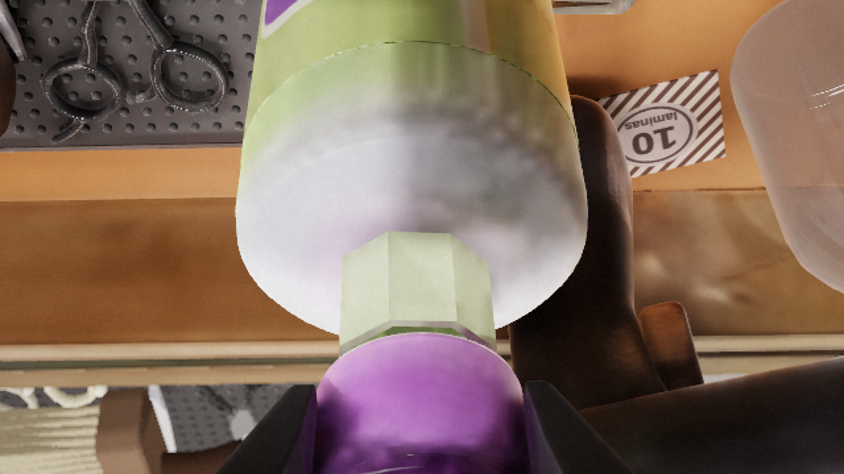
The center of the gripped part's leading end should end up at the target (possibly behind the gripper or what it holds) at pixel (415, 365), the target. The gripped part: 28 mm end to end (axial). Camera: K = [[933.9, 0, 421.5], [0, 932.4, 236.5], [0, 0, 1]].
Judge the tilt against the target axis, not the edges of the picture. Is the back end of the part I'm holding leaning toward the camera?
Yes.
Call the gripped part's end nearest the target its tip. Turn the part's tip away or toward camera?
toward
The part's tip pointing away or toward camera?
away
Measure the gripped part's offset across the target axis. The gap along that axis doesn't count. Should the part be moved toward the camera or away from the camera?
toward the camera
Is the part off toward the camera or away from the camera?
away from the camera
